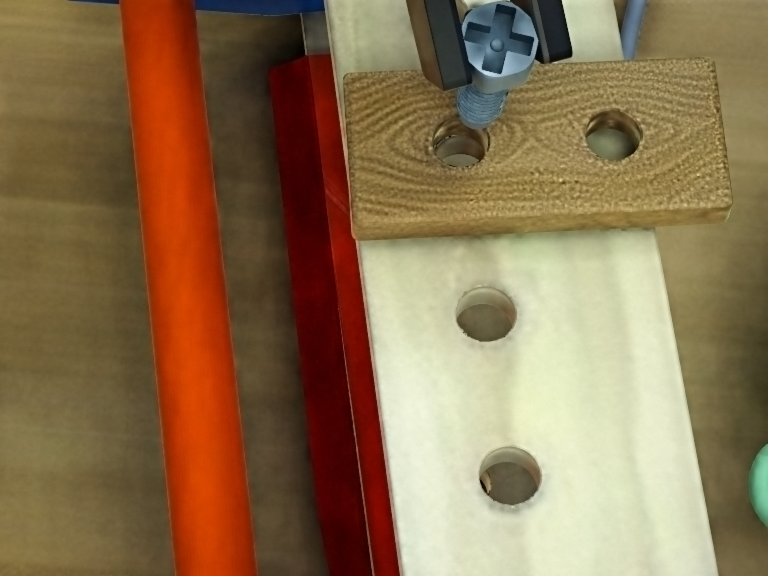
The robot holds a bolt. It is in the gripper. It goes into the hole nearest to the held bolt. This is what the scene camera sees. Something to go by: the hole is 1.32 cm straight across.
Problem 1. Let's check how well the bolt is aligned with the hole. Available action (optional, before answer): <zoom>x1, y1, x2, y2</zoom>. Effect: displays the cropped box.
<zoom>330, 30, 550, 250</zoom>
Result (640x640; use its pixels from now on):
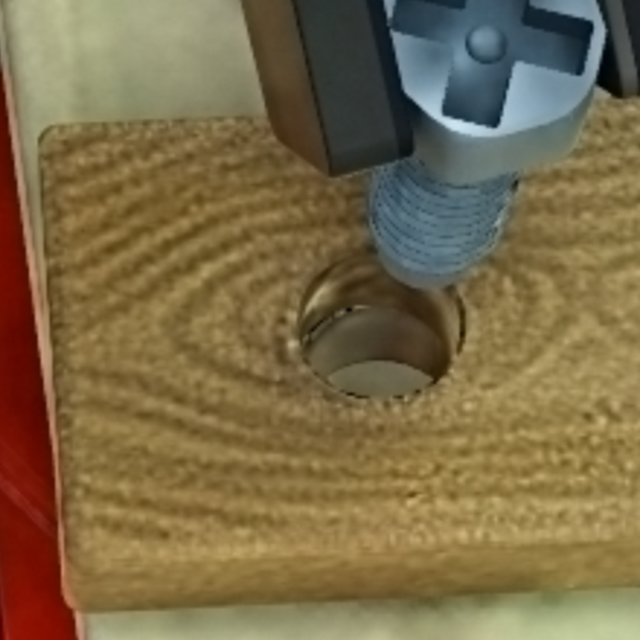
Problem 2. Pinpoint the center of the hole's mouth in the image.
[378, 322]
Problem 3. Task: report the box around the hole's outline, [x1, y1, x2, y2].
[297, 249, 459, 394]
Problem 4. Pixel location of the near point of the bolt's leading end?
[420, 291]
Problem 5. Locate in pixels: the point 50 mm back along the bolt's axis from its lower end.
[488, 35]
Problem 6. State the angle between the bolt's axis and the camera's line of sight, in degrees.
19°
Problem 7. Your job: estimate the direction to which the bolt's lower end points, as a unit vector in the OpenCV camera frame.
[-0.06, 0.24, 0.97]
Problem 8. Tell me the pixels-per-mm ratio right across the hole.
12.4
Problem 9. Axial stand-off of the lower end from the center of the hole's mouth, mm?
4.6 mm
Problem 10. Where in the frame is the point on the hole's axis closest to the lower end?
[381, 295]
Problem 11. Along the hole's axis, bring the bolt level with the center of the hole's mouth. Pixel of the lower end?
[423, 269]
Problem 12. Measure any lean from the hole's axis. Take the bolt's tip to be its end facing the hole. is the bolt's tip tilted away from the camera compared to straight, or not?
yes
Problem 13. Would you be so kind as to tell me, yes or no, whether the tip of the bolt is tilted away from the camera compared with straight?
Yes
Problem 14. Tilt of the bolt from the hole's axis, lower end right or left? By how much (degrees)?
Left, 3°
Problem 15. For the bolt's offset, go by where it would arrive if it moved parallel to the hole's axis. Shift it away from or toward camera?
Toward
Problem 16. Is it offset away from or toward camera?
Away
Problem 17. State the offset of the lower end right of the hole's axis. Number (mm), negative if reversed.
3.1
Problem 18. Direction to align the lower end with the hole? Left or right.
Left
